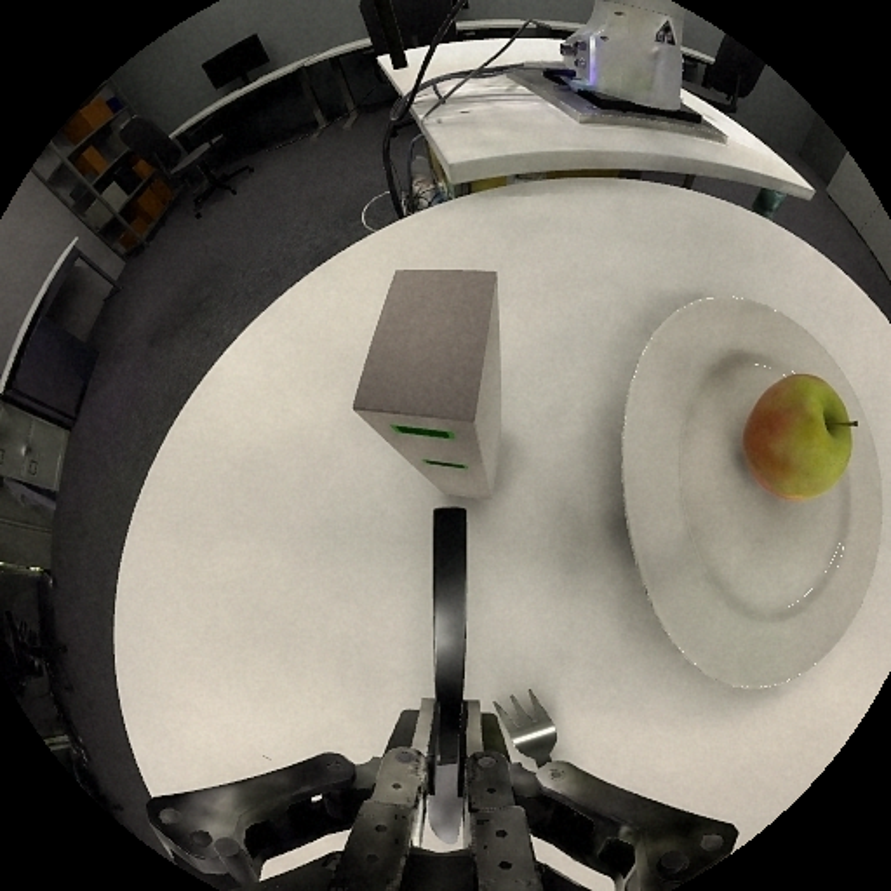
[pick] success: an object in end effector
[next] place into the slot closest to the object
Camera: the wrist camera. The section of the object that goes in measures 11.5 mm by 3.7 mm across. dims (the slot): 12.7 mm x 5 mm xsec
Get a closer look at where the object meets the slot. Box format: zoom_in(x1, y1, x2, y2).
zoom_in(340, 370, 590, 620)
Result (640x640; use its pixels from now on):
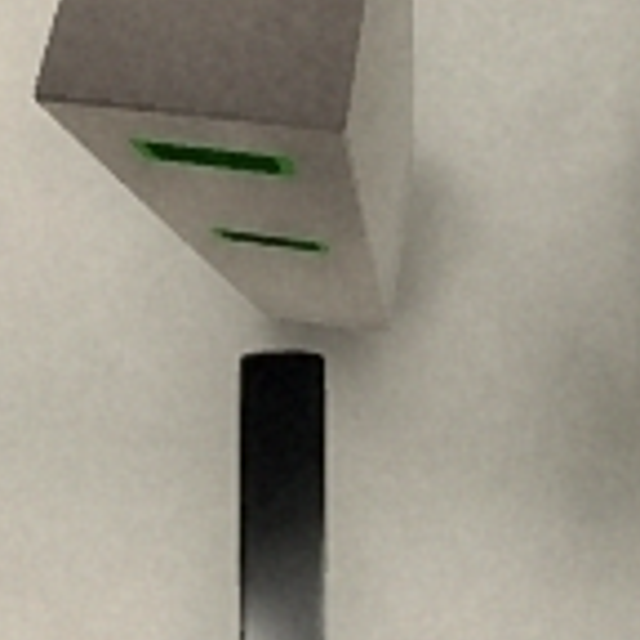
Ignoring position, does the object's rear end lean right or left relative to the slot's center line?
right
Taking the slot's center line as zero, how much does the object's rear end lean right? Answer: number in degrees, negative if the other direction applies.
10
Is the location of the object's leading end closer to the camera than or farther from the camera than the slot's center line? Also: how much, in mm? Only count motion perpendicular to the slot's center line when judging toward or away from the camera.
Unclear from this view: probably between 4.0 mm closer and 8.0 mm farther. A closer look or another angle would help.
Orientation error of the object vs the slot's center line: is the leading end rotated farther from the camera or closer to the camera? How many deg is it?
closer, 11°
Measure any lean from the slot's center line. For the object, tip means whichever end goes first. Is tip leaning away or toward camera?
toward
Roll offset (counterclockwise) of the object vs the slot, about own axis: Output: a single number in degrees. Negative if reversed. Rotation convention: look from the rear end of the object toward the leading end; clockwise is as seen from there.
-21
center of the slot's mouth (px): [269, 241]
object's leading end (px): [282, 351]
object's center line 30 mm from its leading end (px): [280, 572]
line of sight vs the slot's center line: 78°
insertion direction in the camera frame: [0.17, -0.95, 0.26]
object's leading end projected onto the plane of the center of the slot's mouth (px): [299, 249]
